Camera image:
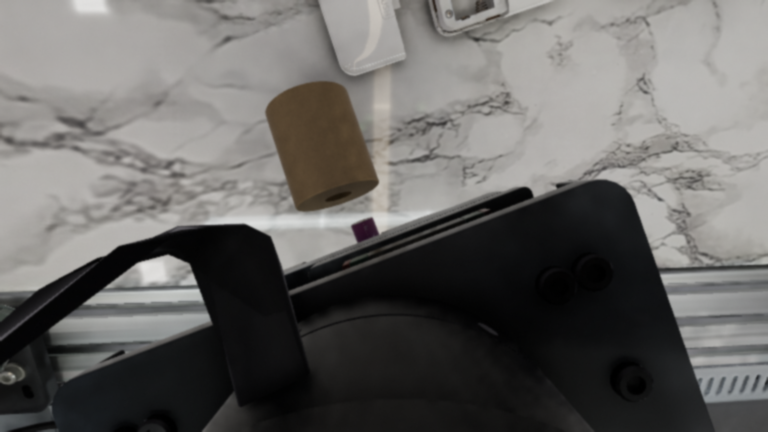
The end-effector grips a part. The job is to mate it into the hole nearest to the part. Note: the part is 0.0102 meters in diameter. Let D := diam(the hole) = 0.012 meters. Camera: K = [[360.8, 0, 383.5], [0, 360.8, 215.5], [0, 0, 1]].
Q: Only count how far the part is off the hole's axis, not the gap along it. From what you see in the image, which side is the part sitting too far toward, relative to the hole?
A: The right
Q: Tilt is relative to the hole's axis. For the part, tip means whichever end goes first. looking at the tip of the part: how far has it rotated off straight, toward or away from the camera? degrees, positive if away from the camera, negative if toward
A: -11.1°
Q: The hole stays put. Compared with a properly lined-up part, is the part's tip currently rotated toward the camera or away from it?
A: The tip is rotated 11.1° toward the camera.
